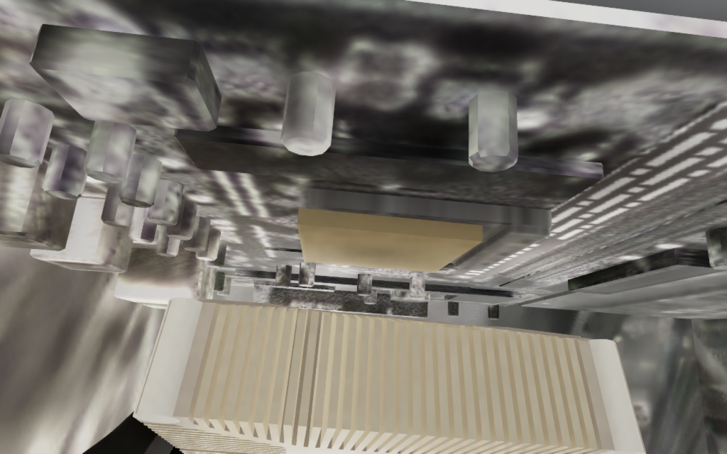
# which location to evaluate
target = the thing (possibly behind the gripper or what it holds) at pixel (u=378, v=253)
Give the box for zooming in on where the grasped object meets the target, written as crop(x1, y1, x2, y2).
crop(280, 124, 610, 454)
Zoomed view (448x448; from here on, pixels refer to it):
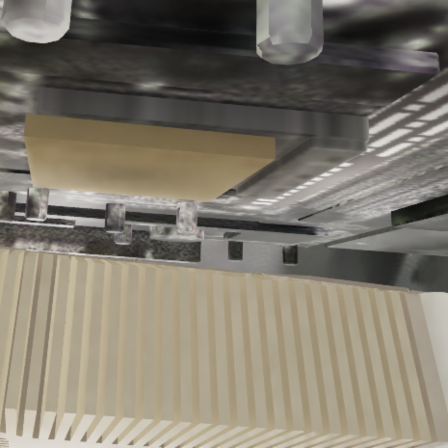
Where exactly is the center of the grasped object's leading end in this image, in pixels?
(127, 294)
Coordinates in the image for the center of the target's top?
(134, 175)
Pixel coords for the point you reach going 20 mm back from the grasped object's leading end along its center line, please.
(122, 417)
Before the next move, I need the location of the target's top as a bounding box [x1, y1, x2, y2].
[22, 135, 278, 202]
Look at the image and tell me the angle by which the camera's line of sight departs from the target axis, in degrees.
77°
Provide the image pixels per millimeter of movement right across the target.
5.4
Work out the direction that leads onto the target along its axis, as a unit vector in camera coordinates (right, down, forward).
[0.06, -0.96, 0.27]
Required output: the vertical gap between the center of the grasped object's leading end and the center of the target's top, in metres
0.0215 m
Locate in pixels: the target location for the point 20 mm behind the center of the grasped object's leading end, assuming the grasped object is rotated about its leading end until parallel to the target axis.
(120, 417)
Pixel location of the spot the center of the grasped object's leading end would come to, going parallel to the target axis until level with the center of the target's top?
(133, 174)
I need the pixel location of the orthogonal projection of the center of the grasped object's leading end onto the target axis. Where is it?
(127, 294)
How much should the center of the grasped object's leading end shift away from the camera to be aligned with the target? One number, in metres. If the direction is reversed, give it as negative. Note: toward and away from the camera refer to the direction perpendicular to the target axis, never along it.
0.0008
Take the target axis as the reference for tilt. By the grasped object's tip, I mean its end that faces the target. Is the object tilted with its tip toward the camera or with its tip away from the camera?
It's tilted 18° with its tip away from the camera.
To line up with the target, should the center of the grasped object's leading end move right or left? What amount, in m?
Right, 0.0001 m
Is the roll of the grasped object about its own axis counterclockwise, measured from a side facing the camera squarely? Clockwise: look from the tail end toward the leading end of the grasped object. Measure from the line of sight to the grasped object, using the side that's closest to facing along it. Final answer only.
No
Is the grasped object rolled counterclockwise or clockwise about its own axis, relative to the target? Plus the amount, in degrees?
Clockwise, 1°
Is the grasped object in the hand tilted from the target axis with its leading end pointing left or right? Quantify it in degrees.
Left, 1°
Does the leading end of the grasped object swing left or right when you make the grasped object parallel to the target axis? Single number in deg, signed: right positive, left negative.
1
